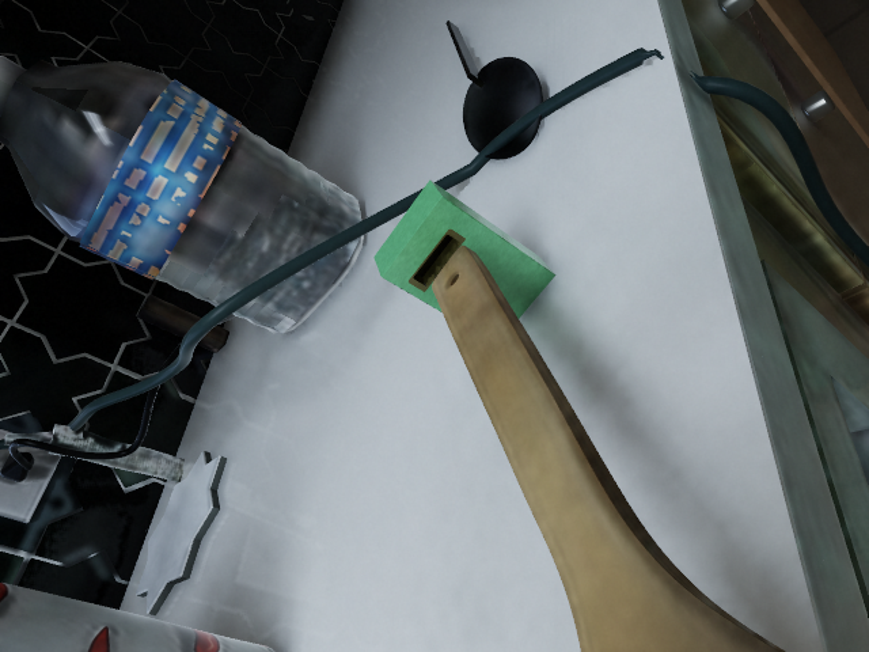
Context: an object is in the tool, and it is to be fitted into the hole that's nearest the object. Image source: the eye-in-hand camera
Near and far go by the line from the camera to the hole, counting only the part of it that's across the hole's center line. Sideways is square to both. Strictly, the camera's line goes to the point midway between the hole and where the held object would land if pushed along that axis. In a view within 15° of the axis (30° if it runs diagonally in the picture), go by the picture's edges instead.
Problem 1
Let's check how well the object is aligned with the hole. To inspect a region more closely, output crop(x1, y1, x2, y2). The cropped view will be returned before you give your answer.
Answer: crop(340, 140, 560, 360)
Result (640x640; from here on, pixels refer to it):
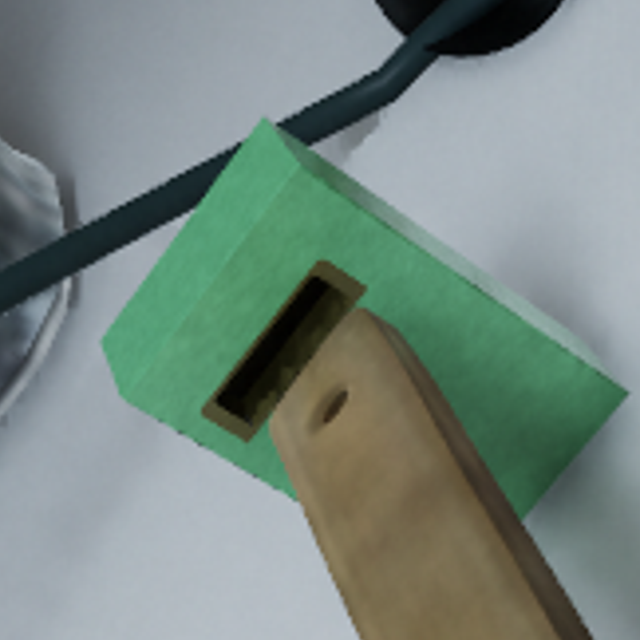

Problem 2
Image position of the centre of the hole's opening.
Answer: (282, 351)

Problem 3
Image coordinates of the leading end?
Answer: (325, 369)

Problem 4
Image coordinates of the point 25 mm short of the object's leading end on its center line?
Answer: (354, 425)

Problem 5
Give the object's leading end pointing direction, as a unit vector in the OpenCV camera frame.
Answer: [-0.15, -0.41, 0.90]

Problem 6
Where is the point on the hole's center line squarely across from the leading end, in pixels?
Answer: (295, 374)

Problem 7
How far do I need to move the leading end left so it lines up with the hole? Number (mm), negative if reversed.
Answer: 4

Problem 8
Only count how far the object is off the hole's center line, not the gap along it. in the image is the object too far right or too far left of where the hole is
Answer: too far right

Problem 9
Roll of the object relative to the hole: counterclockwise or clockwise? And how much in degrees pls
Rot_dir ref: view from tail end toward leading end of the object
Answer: 1° counterclockwise

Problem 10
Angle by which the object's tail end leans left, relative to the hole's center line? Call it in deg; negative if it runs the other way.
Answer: 1

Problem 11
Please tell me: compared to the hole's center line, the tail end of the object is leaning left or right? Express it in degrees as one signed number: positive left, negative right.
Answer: 1

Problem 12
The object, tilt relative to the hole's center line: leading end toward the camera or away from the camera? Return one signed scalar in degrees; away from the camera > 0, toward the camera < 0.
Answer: 7

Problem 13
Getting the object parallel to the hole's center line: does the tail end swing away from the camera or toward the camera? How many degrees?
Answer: 7° away
